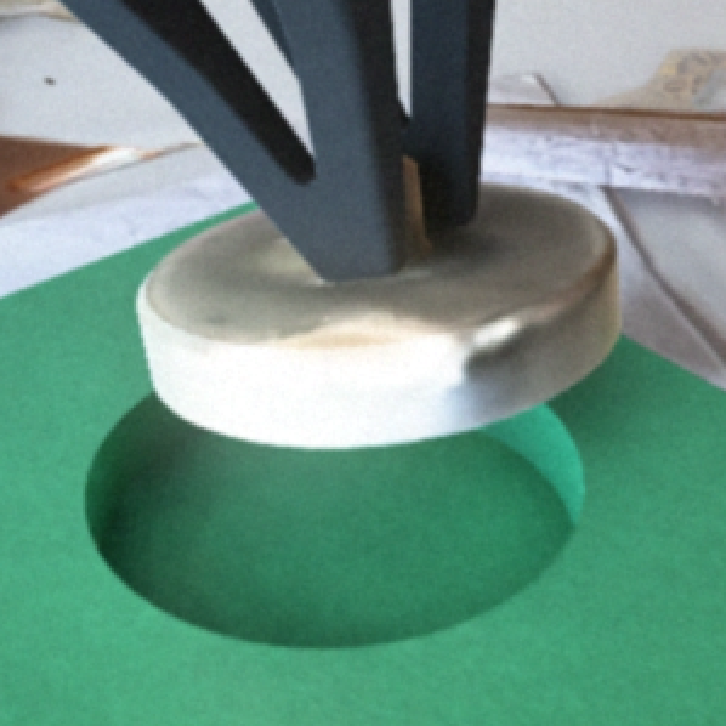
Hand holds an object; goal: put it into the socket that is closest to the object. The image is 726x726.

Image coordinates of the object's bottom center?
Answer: (386, 343)

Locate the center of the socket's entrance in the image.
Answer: (335, 472)

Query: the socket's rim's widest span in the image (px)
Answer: 500 px

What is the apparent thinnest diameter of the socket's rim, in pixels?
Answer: 309 px

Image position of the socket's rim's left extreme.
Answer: (86, 480)

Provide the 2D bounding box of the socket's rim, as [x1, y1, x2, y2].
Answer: [84, 337, 583, 648]

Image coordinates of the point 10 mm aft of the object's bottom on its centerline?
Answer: (377, 279)

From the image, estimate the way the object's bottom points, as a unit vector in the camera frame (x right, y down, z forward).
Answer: [0.11, 0.88, 0.47]

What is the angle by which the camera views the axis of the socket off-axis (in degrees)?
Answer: 52°

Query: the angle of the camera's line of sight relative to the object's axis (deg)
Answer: 67°

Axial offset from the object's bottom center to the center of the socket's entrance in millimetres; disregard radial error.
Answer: 10 mm

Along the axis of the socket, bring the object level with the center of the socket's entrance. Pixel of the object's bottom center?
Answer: (387, 399)

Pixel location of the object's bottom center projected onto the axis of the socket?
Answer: (332, 414)

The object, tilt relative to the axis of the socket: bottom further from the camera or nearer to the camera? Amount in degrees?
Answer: nearer, 10°

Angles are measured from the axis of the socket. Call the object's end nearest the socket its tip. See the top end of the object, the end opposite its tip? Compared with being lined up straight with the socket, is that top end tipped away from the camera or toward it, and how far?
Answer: Away from the camera, 10 degrees.

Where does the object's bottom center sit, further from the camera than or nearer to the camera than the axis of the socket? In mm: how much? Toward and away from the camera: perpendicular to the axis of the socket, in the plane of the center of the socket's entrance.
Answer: further, 18 mm

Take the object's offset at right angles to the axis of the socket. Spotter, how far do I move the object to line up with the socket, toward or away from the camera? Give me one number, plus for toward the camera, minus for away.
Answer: +18 mm

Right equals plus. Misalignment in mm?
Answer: 8 mm

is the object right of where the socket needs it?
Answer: yes

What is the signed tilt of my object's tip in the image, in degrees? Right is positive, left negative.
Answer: 6°

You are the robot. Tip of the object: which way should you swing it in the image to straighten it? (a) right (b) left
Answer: b

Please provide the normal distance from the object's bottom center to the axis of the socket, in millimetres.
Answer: 19 mm
